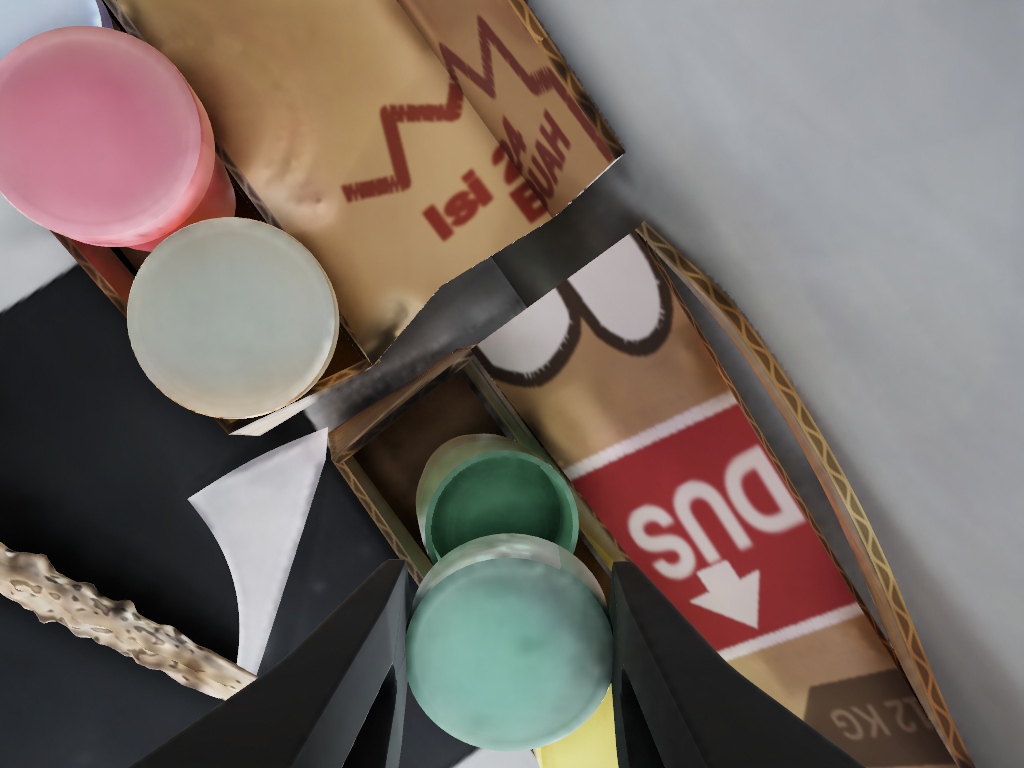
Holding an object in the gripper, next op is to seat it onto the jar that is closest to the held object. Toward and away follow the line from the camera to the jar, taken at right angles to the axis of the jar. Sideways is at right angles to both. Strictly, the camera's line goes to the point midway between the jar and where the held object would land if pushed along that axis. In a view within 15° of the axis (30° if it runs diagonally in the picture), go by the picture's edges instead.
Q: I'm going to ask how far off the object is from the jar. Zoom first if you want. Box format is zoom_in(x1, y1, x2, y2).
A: zoom_in(310, 228, 850, 768)
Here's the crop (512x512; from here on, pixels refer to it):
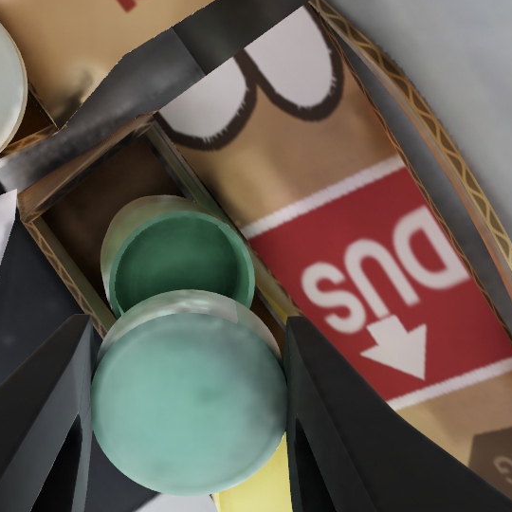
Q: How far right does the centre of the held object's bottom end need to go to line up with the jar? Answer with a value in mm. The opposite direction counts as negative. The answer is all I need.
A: +6.9
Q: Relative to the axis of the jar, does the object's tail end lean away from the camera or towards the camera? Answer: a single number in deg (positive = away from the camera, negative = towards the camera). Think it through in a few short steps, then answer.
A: Leading end at (189, 378)
10 mm back along its center line: (188, 411)
If it were straight, that would be at (200, 400)
The difference has a component of 3.9 px away from the camera
At about 6.5 px/mm, that's 3.9 / 6.5 = 0.6 mm
Its tail end leans asin(0.6 / 10) = 3° that way, so its leading end points towards the camera
=> +3
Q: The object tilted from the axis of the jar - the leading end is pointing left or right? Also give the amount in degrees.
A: Right, 13°
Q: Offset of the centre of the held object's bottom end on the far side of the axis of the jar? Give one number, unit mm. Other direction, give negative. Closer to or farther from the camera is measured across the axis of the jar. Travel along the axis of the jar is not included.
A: +11.9
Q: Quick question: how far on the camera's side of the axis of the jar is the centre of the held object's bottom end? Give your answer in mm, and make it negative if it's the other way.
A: -11.9
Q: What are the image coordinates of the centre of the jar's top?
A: (183, 284)
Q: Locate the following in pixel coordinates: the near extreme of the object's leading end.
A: (141, 300)
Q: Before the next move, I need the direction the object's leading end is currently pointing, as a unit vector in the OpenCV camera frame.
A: [0.00, -0.19, 0.98]
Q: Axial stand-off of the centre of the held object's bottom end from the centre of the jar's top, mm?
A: Can't tell exactly from nearly end-on: roughly 2 to 16 mm. A look from the side would settle it.
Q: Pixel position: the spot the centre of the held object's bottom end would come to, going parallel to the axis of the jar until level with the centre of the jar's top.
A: (182, 364)
